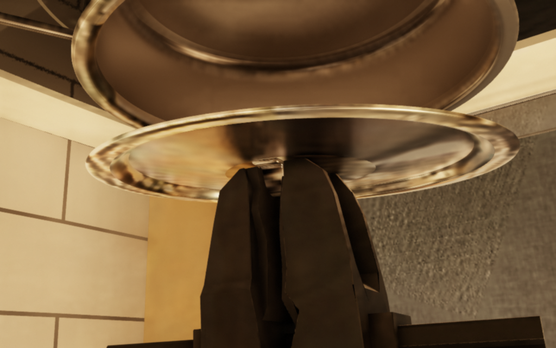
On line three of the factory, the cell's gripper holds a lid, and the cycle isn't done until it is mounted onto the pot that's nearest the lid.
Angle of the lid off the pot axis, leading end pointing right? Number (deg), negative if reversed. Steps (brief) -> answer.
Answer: Leading end at [299, 159]
10 mm back along its center line: [301, 199]
If it were straight, that would be at [302, 198]
The difference has a component of 1.0 px left
At about 4.13 px/mm, that's 1.0 / 4.13 = 0.2 mm
Its back end leans asin(0.2 / 10) = 1° that way, so its leading end points right
So: 1
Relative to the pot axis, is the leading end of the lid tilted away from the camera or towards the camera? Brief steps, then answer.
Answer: Leading end at [299, 159]
10 mm back along its center line: [301, 199]
If it were straight, that would be at [302, 198]
The difference has a component of 1.2 px away from the camera
At about 1.09 px/mm, that's 1.2 / 1.09 = 1.1 mm
Its back end leans asin(1.1 / 10) = 6° that way, so its leading end points towards the camera
So: towards
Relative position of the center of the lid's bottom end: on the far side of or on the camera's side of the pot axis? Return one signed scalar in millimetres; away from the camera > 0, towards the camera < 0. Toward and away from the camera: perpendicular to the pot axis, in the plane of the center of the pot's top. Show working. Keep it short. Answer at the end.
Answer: Leading end at [299, 159], pot at [294, 80]
Gap along the axis ≈ 15.3 mm
Pushed straight on, it lands at [296, 103]
Its miss has a component of 22.5 px away from the camera
Scale that way ≈ 1.82 px/mm
Offset = 22.5 / 1.82 = 12.4 mm
So: 12.4
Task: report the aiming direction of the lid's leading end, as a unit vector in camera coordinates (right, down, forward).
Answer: [-0.03, -0.98, 0.20]
